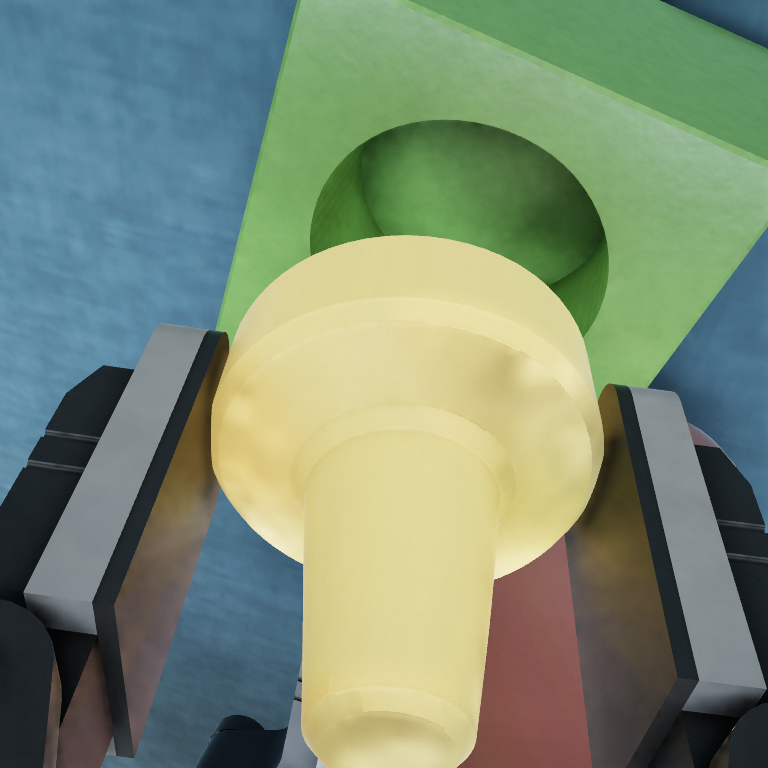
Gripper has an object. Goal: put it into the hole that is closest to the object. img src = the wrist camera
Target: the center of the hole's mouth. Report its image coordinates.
(454, 266)

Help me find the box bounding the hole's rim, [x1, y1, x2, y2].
[310, 119, 608, 386]

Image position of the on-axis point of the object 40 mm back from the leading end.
(385, 703)

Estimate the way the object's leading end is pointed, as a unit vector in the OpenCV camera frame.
[0.07, -0.65, 0.76]

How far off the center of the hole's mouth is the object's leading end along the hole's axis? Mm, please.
30.5 mm

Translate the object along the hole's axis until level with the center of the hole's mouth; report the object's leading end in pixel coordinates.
(460, 256)

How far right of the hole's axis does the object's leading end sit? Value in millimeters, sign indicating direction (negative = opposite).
0.3

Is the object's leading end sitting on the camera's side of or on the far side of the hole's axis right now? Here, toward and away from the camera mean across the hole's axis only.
camera's side

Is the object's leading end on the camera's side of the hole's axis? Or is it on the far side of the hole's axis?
camera's side

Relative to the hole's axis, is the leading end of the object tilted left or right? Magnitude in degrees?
left, 11°

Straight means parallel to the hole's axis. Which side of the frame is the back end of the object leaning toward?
Right
